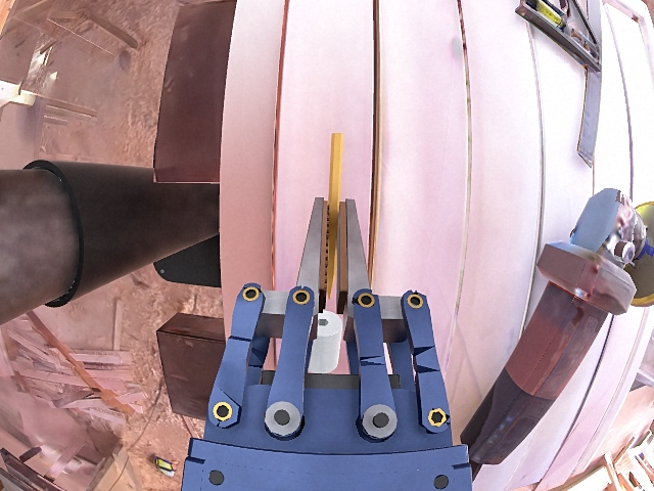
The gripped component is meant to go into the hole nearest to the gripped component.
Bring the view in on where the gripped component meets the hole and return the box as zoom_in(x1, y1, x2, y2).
zoom_in(250, 240, 370, 360)
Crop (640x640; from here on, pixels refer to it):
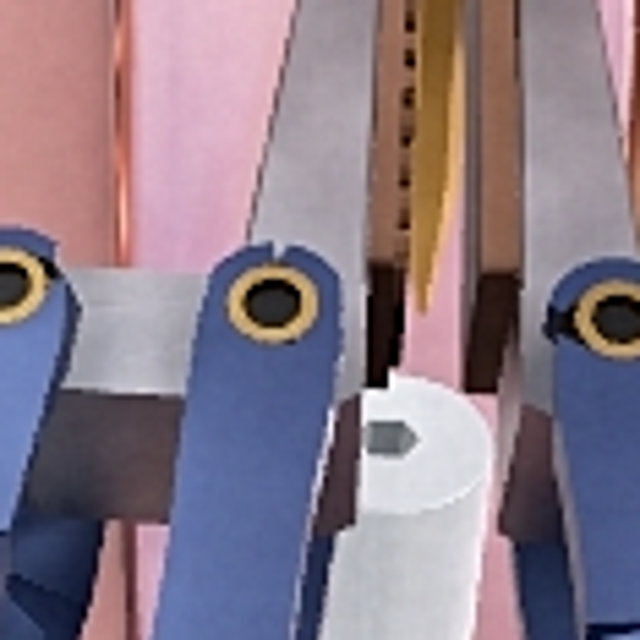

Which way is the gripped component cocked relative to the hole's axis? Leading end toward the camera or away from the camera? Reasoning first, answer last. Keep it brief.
If it were straight, the gripped component would be seen about 54° from end-on
It's seen about 71° from end-on
Its rear end leans 71 - 54 = 17° away from the camera, so its leading end points toward the camera
So: toward
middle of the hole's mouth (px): [387, 437]
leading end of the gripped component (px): [421, 313]
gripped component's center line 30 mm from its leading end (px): [436, 30]
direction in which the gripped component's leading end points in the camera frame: [-0.05, 0.99, 0.16]
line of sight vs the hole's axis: 50 deg
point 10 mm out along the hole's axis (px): [391, 366]
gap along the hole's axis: 17.3 mm
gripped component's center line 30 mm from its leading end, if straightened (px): [439, 57]
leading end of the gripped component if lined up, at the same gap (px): [395, 311]
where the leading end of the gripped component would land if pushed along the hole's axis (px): [412, 440]
